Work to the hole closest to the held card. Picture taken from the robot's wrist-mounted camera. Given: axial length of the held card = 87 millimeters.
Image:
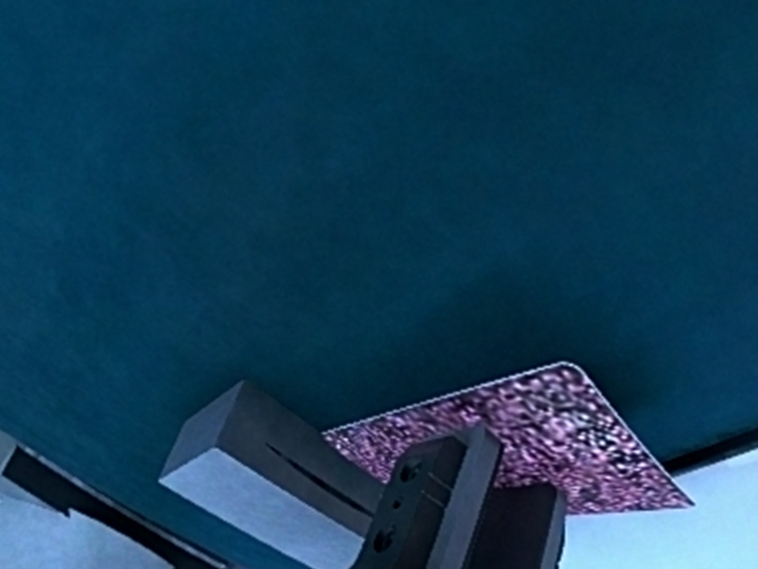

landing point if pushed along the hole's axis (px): x=353, y=494

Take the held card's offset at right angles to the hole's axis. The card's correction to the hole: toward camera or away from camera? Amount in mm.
Toward camera, 8 mm.
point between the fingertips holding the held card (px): x=491, y=489

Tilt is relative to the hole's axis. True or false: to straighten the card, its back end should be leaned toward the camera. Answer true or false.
false

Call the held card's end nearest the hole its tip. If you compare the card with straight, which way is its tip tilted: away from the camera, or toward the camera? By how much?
Away from the camera, 11.4 degrees
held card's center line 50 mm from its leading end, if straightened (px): x=527, y=442

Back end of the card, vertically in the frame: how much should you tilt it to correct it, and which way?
5.3°, up

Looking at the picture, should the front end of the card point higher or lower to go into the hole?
lower

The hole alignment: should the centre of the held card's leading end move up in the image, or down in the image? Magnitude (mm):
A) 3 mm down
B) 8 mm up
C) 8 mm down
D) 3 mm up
D

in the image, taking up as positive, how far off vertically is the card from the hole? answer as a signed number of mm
-3 mm
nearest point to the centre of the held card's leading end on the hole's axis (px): x=371, y=480
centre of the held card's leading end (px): x=390, y=483
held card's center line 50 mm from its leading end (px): x=511, y=467
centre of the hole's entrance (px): x=334, y=492
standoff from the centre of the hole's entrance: 18 mm
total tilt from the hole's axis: 12.6 degrees
